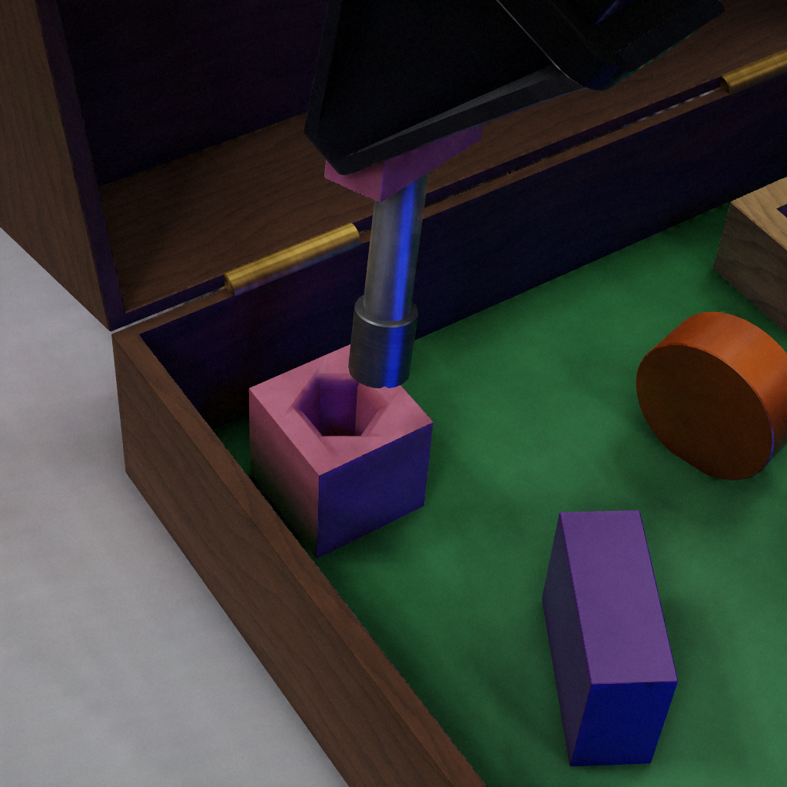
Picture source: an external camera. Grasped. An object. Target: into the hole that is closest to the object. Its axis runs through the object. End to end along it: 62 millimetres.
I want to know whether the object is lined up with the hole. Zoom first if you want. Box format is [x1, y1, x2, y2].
[130, 200, 510, 580]
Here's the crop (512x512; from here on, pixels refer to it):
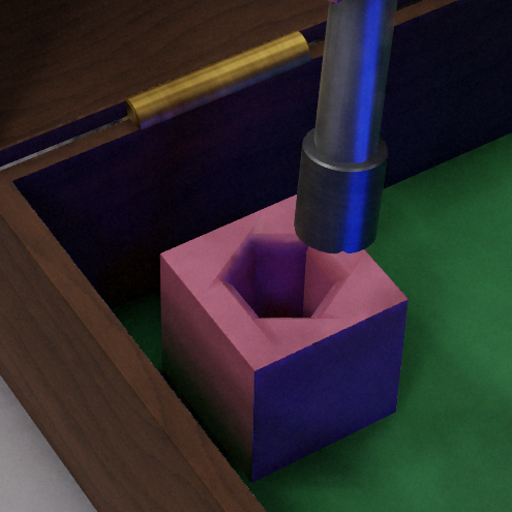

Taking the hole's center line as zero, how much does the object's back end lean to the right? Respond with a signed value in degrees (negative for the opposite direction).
+2.6

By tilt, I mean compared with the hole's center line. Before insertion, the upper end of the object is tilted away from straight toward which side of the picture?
Right

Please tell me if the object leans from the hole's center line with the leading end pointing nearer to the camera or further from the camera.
nearer

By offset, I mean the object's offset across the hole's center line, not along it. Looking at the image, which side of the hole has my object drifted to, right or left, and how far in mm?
Right, 6.8 mm

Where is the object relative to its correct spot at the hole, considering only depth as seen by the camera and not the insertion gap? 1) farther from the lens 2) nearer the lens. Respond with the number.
2
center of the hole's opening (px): (284, 275)
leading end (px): (335, 230)
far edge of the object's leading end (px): (335, 206)
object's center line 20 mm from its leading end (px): (350, 107)

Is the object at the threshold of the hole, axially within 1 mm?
no
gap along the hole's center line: 16.5 mm
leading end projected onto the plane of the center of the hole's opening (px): (329, 310)
